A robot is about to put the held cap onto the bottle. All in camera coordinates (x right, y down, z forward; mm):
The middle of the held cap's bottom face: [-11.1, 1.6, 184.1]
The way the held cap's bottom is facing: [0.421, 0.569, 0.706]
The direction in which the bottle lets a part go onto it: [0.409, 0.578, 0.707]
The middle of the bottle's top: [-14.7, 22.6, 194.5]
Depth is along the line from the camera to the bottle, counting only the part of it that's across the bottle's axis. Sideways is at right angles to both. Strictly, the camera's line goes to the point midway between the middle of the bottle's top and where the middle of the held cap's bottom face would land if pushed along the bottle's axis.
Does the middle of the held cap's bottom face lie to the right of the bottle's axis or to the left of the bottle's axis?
Right
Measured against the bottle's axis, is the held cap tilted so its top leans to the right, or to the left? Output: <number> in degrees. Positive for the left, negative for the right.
1
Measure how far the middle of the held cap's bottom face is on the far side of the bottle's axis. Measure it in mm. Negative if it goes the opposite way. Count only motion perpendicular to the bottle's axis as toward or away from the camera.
1.3
